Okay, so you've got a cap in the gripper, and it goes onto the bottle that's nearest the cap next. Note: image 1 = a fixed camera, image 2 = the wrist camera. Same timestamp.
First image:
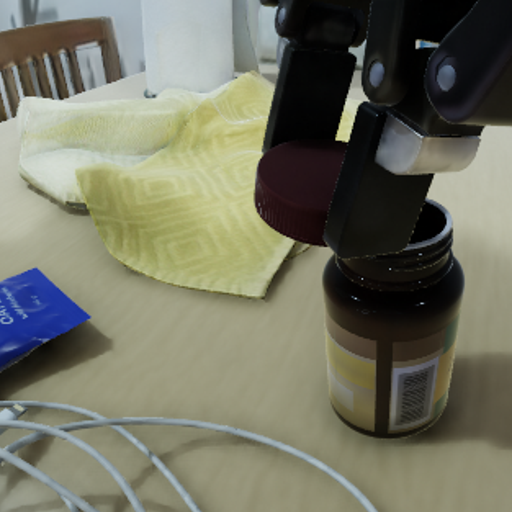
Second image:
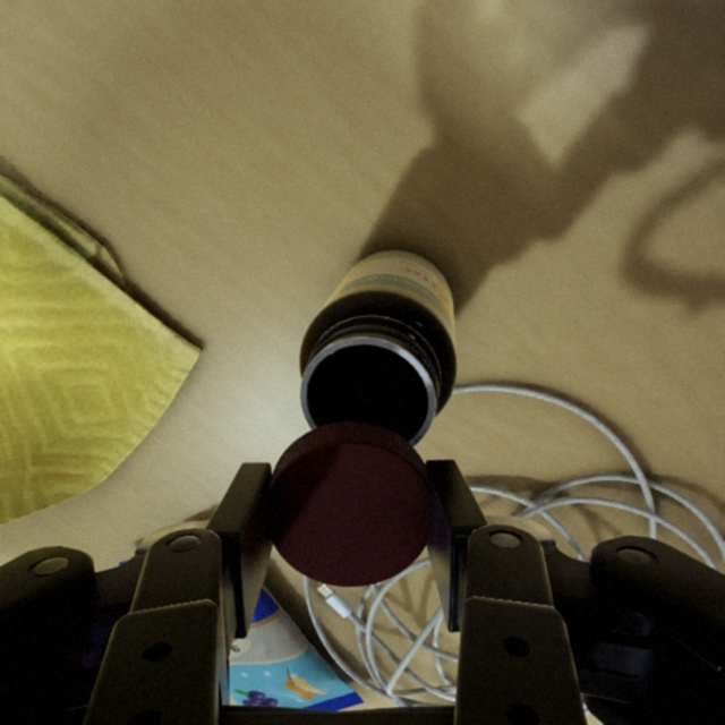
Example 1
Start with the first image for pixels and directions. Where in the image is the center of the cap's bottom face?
(326, 202)
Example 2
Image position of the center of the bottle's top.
(395, 217)
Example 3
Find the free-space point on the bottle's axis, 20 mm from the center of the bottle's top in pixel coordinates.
(397, 157)
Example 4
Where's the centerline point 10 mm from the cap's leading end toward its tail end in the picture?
(330, 172)
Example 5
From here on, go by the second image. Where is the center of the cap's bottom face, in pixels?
(350, 494)
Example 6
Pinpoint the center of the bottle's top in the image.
(366, 402)
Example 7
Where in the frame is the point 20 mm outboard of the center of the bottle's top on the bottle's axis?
(354, 443)
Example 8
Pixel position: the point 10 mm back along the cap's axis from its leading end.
(350, 517)
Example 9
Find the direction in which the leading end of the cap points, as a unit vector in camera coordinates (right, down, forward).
[-0.01, -0.32, 0.95]
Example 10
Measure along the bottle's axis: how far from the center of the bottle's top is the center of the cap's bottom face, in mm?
9.5 mm
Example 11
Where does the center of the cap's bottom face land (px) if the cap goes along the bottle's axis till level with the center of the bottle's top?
(356, 472)
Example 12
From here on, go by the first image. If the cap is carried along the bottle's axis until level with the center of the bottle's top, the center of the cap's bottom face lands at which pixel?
(327, 231)
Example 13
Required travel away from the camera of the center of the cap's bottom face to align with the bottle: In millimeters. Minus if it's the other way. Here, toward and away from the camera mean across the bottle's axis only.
8.3
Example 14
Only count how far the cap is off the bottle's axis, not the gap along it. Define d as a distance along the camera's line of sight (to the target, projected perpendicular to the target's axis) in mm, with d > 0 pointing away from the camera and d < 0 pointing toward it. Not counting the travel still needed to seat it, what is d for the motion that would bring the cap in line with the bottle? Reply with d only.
8.3
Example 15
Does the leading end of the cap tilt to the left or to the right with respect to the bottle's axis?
Left
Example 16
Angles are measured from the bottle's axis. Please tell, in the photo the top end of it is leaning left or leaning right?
right
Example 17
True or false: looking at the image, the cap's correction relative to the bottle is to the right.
True
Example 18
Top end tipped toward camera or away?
toward
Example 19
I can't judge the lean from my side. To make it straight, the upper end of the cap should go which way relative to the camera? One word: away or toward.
away
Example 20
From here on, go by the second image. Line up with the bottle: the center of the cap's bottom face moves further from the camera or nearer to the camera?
Nearer
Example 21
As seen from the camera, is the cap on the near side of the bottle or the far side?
far
